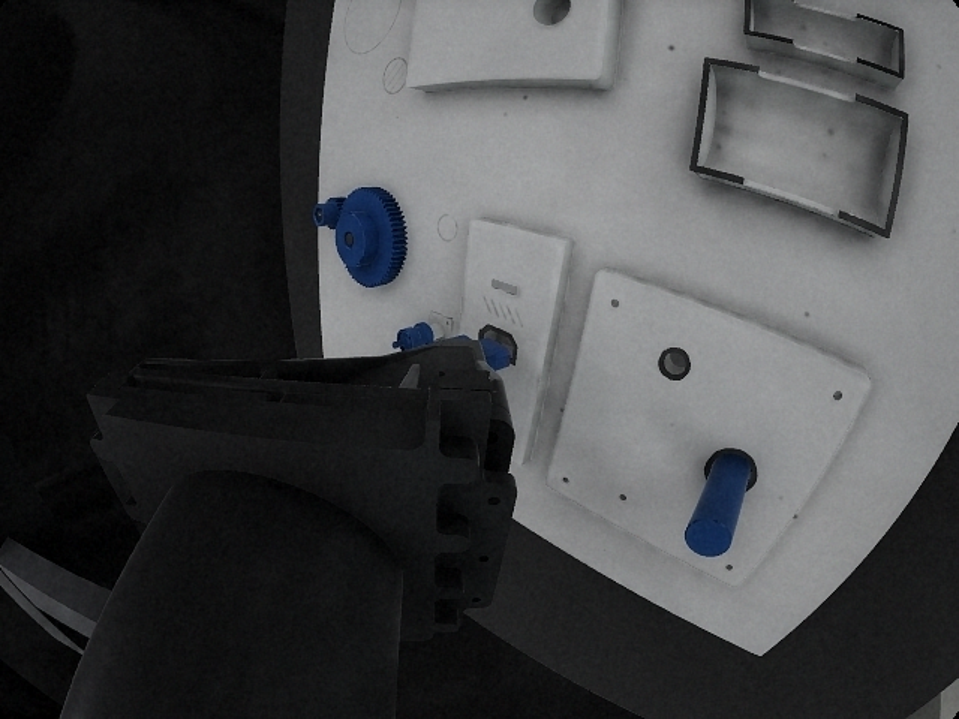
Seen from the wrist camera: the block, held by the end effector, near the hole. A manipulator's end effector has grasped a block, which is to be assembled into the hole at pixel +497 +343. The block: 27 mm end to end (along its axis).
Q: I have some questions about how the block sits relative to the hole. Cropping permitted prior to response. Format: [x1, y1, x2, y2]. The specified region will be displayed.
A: [420, 270, 570, 420]
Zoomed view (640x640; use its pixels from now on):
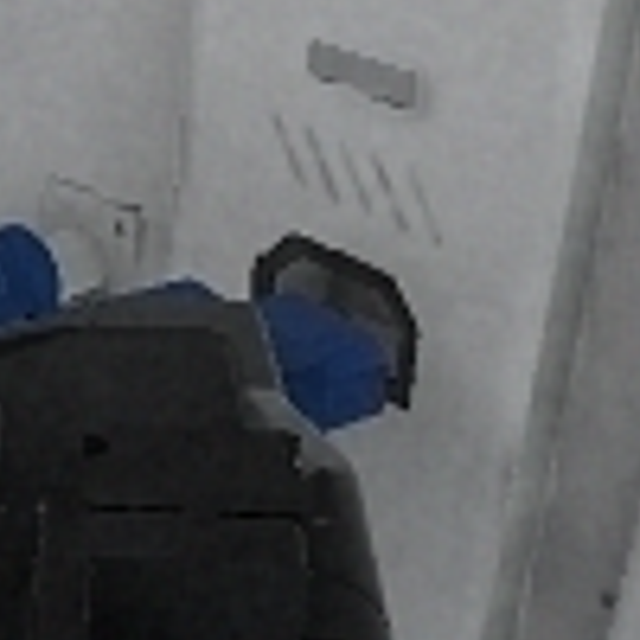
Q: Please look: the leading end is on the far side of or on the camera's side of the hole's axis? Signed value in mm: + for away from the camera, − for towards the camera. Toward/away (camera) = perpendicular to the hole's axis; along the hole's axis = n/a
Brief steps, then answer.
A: Leading end at (330, 347), hole at (332, 314)
Gap along the axis ≈ 12.9 mm
Pushed straight in, it lands at (405, 313)
Its miss has a component of 66.9 px towards the camera
Scale that way ≈ 7.0 px/mm
Offset = 66.9 / 7.0 = 9.6 mm
Final answer: -9.6
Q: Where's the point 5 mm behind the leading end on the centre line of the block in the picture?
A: (293, 358)
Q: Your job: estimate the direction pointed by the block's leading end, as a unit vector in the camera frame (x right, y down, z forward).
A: [0.76, -0.24, 0.60]
